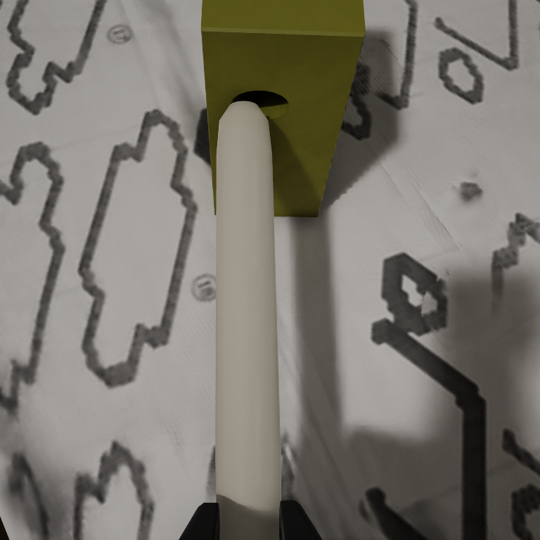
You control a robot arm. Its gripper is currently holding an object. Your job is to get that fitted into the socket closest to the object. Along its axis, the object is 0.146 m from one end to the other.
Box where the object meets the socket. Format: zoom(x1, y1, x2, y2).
zoom(100, 40, 370, 310)
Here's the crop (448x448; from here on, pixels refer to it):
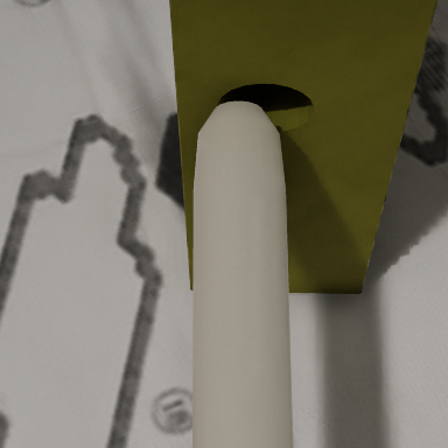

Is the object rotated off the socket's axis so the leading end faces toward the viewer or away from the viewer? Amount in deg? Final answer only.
0 degrees

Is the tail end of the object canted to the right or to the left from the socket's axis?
right

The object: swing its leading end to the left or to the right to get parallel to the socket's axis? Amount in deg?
right, 2 degrees

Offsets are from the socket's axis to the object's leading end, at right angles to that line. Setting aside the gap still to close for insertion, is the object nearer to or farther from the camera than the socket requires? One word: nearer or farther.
nearer

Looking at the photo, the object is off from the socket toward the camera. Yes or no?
Yes

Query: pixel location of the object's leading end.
(238, 112)

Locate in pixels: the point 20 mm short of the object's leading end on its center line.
(240, 238)

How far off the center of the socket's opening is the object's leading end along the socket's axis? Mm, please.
2.0 mm

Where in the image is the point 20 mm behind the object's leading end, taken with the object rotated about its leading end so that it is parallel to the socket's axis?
(236, 238)

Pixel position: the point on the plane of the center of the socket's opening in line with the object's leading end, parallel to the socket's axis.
(238, 100)

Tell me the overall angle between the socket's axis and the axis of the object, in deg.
2 degrees
